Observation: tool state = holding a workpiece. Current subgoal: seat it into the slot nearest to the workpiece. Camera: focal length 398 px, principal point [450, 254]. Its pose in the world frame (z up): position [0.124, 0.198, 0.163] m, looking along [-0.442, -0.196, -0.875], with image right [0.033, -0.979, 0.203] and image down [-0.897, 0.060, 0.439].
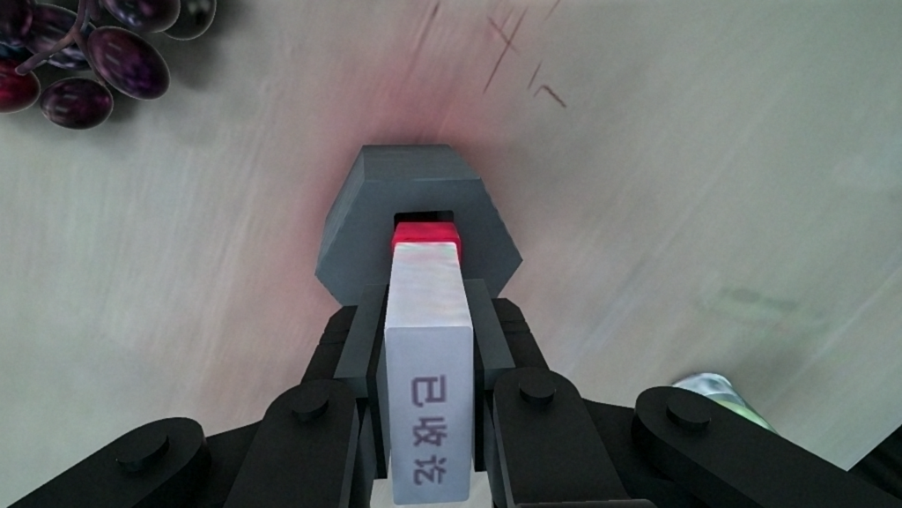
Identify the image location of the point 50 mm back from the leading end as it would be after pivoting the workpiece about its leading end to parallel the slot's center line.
[462, 402]
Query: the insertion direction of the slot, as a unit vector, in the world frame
[0.00, 0.00, -1.00]
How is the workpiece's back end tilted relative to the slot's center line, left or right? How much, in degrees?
Left, 5°
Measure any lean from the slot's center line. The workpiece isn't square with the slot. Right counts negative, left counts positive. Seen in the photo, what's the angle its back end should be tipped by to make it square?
-5°
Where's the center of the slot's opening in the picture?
[424, 268]
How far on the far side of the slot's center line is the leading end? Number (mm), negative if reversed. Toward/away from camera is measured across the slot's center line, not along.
1.9
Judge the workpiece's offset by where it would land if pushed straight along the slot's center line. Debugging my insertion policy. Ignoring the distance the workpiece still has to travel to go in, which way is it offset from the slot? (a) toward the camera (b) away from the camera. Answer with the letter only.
b
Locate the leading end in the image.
[426, 281]
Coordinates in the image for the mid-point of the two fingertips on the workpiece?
[426, 331]
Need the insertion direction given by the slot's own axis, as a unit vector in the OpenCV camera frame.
[-0.20, -0.44, 0.88]
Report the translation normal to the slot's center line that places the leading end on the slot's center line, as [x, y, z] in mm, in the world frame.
[2.0, -0.1, 0.0]
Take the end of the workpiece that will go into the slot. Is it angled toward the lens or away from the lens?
Away from the lens
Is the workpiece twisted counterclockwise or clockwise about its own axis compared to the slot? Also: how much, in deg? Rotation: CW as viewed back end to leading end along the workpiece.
Clockwise, 1°
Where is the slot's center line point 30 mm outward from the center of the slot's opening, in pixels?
[441, 322]
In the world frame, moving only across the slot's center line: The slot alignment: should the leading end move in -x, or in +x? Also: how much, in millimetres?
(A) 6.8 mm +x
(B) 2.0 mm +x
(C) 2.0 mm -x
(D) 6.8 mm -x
B
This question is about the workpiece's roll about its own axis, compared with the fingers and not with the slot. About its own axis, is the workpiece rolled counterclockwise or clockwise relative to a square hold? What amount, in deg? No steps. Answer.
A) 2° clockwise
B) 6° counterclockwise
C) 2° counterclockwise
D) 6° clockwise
A
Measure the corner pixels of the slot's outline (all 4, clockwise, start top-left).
[393, 212], [454, 210], [450, 315], [397, 320]
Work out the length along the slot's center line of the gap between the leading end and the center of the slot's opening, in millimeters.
5.0 mm
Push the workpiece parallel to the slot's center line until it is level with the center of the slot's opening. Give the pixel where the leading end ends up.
[424, 273]
